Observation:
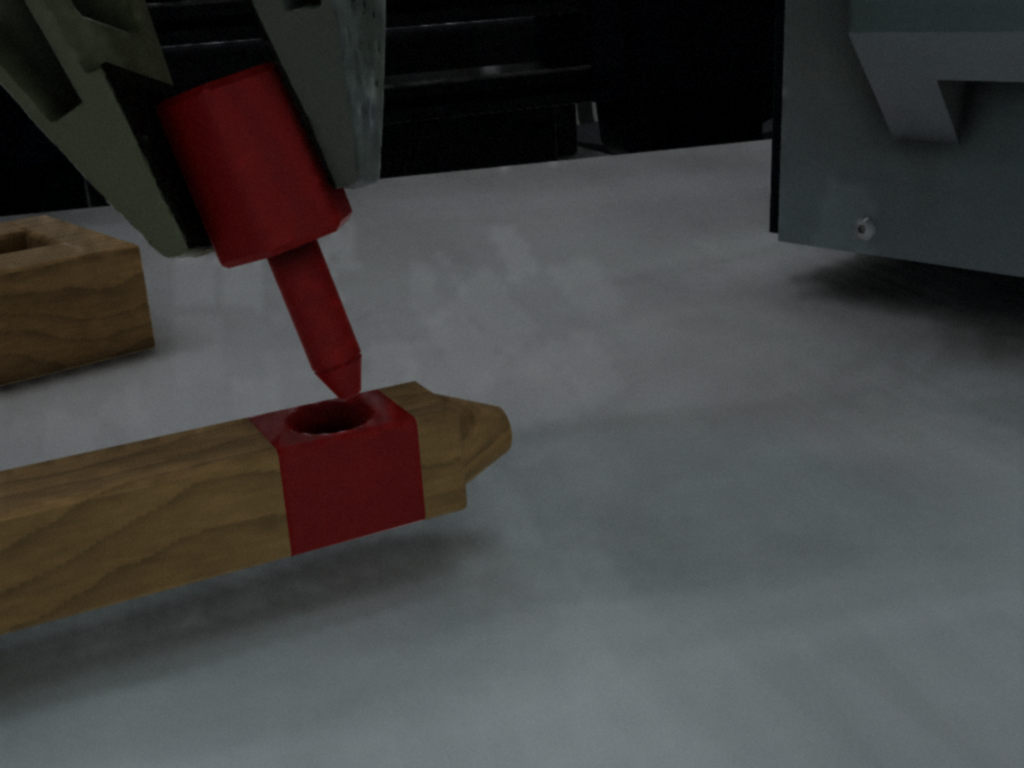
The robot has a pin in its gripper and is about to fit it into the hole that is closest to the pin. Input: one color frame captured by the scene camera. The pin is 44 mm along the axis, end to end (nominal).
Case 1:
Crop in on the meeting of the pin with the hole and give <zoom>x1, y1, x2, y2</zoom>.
<zoom>150, 130, 560, 540</zoom>
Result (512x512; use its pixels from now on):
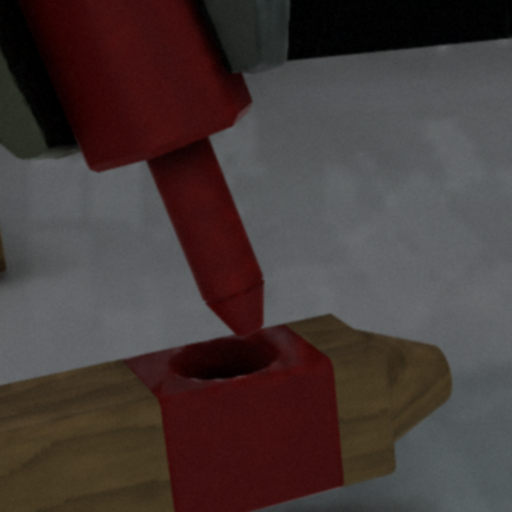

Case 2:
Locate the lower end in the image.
(250, 331)

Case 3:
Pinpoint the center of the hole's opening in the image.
(224, 358)

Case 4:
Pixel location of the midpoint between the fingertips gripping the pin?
(159, 106)

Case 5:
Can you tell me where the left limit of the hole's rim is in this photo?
(172, 364)

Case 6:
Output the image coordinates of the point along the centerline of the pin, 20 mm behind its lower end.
(181, 159)

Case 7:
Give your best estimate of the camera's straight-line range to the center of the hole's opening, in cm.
17.1 cm

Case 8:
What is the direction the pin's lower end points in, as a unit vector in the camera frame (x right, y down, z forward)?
[0.33, 0.91, 0.26]

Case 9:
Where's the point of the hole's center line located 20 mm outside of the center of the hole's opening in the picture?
(204, 187)

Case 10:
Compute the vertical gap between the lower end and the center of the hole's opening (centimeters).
0.50

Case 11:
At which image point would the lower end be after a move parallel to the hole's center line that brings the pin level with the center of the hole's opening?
(255, 374)

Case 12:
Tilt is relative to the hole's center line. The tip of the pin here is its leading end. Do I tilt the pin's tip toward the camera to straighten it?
No.

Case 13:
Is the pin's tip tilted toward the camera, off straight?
Yes.

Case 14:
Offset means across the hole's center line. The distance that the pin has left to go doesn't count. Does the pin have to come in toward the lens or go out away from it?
out

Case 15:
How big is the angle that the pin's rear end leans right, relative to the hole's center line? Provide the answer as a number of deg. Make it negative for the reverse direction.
-15

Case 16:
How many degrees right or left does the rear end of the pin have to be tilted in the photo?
15° right.

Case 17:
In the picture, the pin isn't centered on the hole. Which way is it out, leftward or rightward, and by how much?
Rightward, 3.2 mm

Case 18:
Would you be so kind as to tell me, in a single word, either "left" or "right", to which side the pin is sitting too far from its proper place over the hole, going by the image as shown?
right
